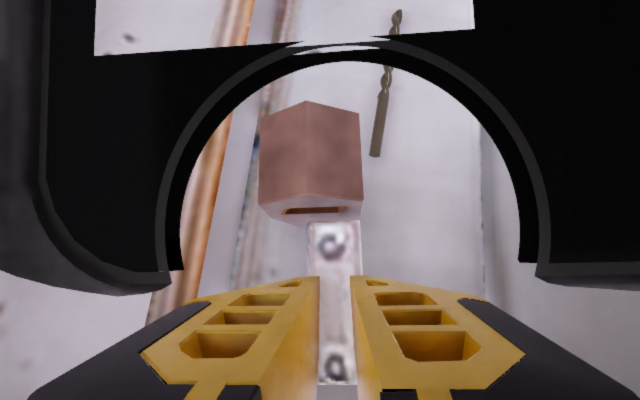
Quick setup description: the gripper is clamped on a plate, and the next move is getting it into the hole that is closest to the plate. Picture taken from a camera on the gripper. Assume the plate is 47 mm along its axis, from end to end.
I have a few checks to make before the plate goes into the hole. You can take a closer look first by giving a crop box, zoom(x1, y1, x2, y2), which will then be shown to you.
zoom(160, 70, 490, 400)
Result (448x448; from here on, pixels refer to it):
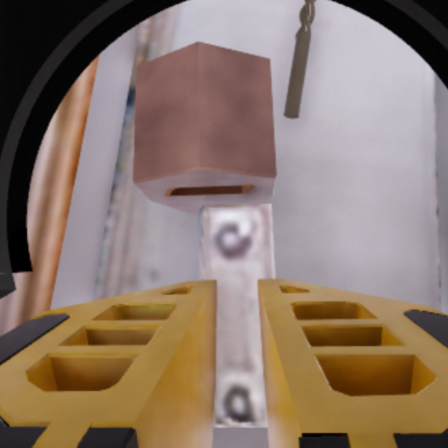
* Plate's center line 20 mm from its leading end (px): [237, 297]
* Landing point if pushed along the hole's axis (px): [233, 190]
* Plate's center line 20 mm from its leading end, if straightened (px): [236, 297]
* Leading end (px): [233, 204]
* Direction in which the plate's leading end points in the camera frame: [-0.03, -0.99, 0.16]
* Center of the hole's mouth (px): [208, 190]
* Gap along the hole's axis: 3.1 mm
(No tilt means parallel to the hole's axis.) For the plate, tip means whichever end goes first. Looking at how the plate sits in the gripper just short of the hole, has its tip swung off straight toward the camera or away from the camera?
Its tip has swung 6° toward the camera.
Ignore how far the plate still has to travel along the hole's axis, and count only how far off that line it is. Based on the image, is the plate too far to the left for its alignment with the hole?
No
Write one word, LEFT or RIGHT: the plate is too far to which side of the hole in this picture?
RIGHT
